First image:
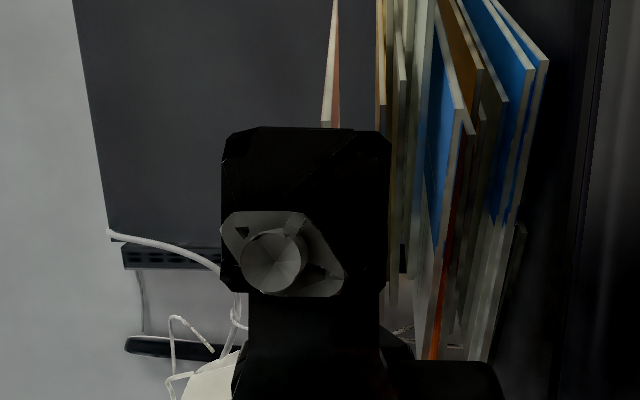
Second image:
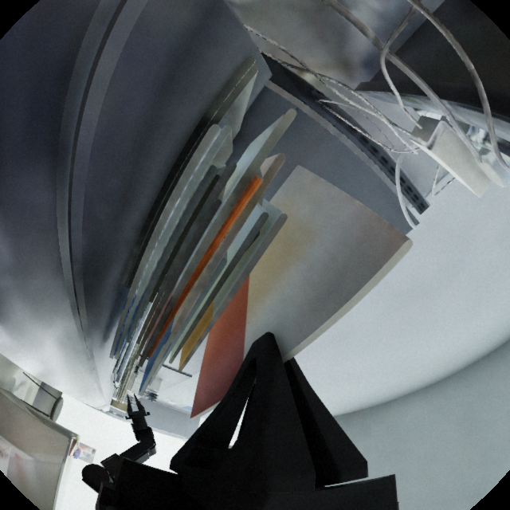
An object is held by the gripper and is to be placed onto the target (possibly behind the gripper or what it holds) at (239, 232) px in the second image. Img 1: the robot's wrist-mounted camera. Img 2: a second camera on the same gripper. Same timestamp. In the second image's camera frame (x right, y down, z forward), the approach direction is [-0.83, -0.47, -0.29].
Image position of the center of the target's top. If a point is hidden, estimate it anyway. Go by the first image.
(375, 158)
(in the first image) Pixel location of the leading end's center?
(338, 179)
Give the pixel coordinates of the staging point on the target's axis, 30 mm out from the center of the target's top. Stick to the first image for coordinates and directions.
(329, 159)
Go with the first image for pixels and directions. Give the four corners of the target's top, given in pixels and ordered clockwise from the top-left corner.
(374, 37), (375, 215), (375, 322), (375, 129)
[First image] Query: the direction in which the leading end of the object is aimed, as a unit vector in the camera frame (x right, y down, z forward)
[1.00, -0.01, -0.05]
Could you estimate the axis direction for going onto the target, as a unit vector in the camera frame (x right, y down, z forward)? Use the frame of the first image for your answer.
[0.99, 0.00, -0.11]
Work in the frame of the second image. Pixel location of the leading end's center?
(260, 254)
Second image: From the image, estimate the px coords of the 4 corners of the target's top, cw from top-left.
(250, 189), (288, 216), (215, 325), (220, 238)
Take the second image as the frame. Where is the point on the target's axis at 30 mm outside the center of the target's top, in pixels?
(264, 246)
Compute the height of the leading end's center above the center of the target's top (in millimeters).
22.8 mm
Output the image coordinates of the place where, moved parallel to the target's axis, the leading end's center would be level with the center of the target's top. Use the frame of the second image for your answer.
(238, 242)
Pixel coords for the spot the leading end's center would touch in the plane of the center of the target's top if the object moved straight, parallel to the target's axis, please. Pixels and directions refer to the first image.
(375, 178)
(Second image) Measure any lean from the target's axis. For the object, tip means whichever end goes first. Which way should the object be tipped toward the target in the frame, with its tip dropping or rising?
dropping
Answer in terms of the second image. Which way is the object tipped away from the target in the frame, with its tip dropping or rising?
rising
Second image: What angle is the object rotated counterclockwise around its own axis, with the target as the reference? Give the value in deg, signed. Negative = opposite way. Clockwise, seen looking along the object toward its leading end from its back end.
10
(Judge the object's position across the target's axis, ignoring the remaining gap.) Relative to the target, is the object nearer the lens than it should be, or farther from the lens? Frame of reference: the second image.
Nearer
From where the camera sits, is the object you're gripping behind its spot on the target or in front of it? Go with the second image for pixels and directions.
In front
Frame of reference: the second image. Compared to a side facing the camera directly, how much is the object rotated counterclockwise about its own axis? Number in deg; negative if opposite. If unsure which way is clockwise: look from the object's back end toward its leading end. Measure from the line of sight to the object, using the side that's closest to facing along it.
23
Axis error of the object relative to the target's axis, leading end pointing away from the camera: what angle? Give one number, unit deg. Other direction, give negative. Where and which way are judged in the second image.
2
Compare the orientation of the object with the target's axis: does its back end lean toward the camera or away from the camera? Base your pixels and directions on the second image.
toward
